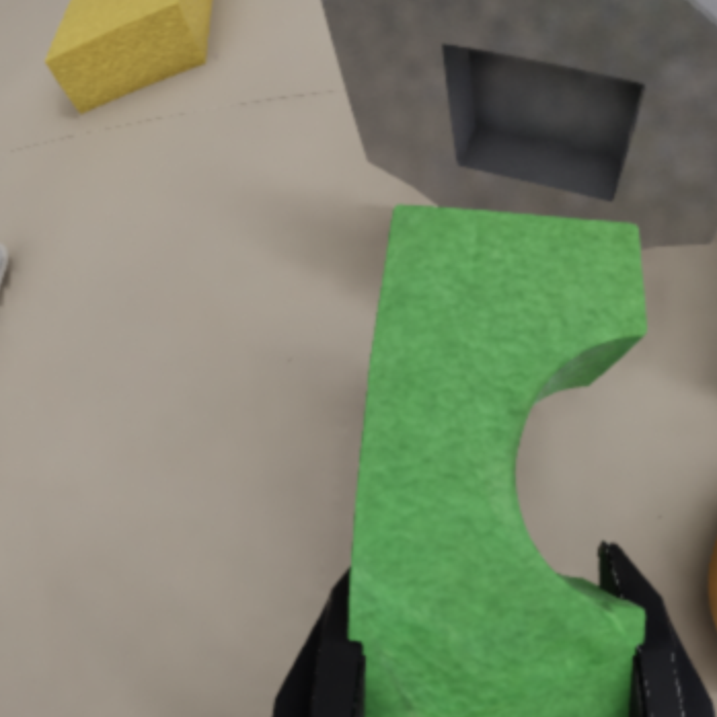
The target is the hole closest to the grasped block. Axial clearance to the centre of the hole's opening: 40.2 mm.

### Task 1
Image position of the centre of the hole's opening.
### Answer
(537, 129)
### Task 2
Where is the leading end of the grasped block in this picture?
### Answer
(508, 262)
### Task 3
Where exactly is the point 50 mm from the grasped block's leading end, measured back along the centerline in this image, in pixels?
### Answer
(497, 475)
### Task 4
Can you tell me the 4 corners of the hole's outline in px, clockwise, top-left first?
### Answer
(442, 43), (645, 84), (614, 202), (455, 165)
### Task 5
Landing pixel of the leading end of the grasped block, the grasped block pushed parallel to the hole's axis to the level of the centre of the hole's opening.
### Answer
(549, 140)
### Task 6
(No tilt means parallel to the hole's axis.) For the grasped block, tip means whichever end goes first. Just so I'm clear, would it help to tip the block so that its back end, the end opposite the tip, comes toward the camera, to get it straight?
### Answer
Yes
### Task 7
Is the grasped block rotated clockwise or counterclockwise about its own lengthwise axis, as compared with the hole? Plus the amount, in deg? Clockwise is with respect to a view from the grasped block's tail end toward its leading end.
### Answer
Clockwise, 5°
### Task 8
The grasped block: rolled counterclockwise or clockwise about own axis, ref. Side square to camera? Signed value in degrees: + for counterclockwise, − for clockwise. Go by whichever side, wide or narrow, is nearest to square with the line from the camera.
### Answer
-3
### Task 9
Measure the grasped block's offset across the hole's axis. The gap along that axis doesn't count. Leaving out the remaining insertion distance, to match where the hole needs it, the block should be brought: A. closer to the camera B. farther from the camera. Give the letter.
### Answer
A
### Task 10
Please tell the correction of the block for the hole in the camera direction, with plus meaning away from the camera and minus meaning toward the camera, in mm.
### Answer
-2.8 mm
